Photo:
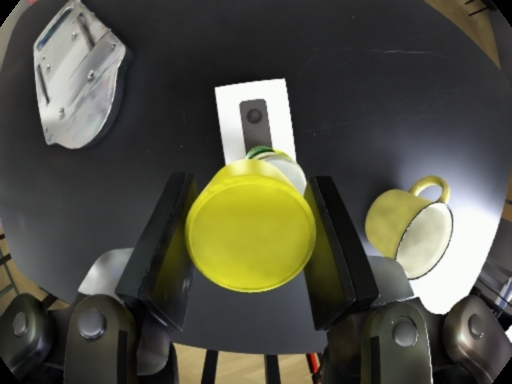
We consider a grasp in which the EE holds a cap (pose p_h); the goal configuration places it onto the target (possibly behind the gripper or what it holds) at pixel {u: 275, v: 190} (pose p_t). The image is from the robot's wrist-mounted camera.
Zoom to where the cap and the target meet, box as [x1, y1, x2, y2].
[140, 100, 320, 280]
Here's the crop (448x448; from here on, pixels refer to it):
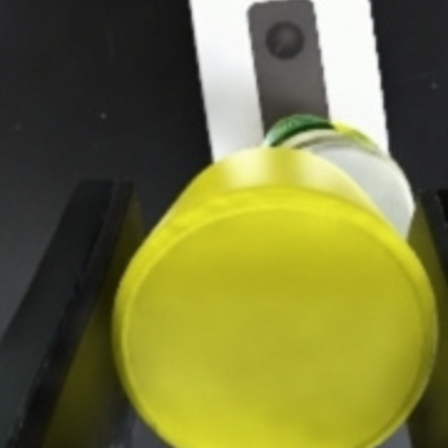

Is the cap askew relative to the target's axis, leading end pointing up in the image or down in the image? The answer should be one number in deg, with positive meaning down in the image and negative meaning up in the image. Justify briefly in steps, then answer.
Leading end at x=273, y=255
20 mm back along its center line: x=274, y=315
If it were straight, that would be at x=272, y=310
The difference has a component of 4.8 px down in the image
At about 8.93 px/mm, that's 4.8 / 8.93 = 0.5 mm
Its back end leans asin(0.5 / 20) = 1° that way, so its leading end points up in the image
Final answer: -1

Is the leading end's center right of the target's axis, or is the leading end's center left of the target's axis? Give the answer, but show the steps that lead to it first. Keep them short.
Leading end at x=273, y=255, target at x=337, y=225
Gap along the axis ≈ 8.1 mm
Pushed straight on, it lands at x=273, y=240
Its miss has a component of 64.5 px left
Scale that way ≈ 6.49 px/mm
Offset = 64.5 / 6.49 = 9.9 mm
Final answer: Left

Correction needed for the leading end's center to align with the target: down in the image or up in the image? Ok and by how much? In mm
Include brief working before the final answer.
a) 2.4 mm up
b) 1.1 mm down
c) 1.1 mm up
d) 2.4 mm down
Leading end at x=273, y=255, target at x=337, y=225
Gap along the axis ≈ 8.1 mm
Pushed straight on, it lands at x=273, y=240
Its miss has a component of 15.2 px down in the image
Scale that way ≈ 6.31 px/mm
Offset = 15.2 / 6.31 = 2.4 mm
Final answer: a

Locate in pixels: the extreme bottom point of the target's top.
x=335, y=300

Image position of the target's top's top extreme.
x=339, y=143

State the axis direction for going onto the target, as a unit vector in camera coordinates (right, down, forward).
[-0.02, -0.23, 0.97]

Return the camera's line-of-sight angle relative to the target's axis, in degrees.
15

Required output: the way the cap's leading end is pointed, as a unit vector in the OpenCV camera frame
[-0.04, -0.26, 0.97]

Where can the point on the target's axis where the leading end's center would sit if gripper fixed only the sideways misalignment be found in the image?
x=344, y=238
